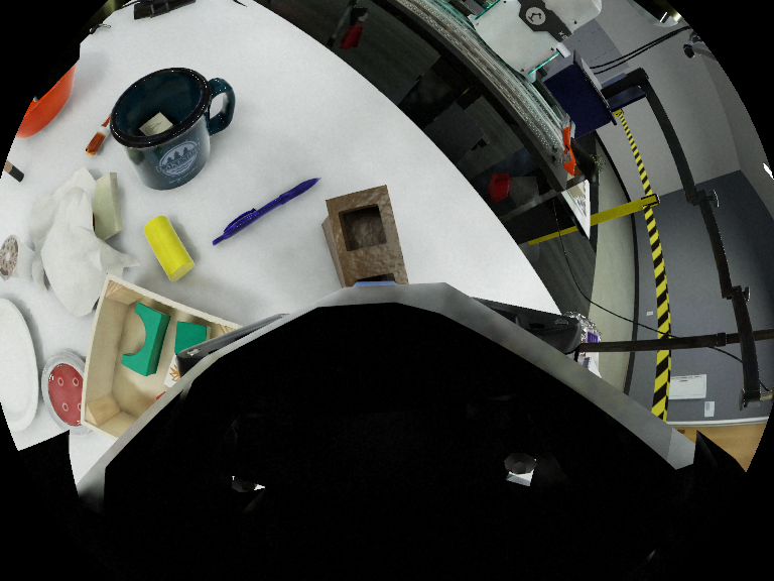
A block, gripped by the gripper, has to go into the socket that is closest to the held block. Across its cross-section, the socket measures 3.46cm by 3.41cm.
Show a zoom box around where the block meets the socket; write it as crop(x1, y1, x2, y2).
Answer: crop(310, 230, 420, 340)
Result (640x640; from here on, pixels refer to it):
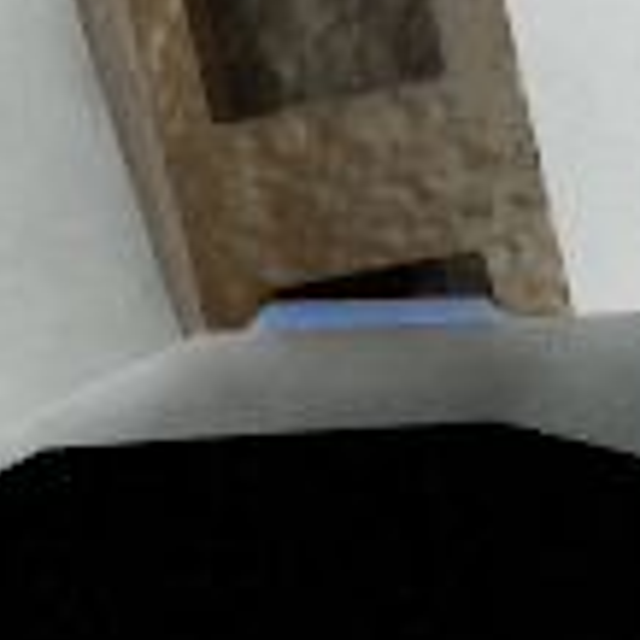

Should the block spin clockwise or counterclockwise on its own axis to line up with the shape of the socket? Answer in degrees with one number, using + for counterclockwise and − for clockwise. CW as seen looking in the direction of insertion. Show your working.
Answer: Across its leading end, its midline runs from (267, 421) to (499, 410)
Matched to the socket, that would run from (270, 441) to (496, 389)
So it's rolled about 10° clockwise
=> +10

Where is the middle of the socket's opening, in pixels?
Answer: (395, 384)

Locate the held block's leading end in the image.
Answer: (383, 415)

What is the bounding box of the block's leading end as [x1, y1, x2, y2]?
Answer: [261, 292, 504, 536]

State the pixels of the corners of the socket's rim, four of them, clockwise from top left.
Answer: (252, 293), (484, 242), (535, 473), (309, 519)

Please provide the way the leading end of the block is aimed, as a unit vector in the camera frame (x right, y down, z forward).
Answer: [-0.03, -0.10, 0.99]

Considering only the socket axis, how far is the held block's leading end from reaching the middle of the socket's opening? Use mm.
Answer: Hard to tell from nearly end-on: roughly 12 to 36 mm. A side view would settle it.

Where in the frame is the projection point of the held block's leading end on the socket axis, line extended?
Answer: (379, 427)

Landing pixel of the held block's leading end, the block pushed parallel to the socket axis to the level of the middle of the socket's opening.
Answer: (398, 373)
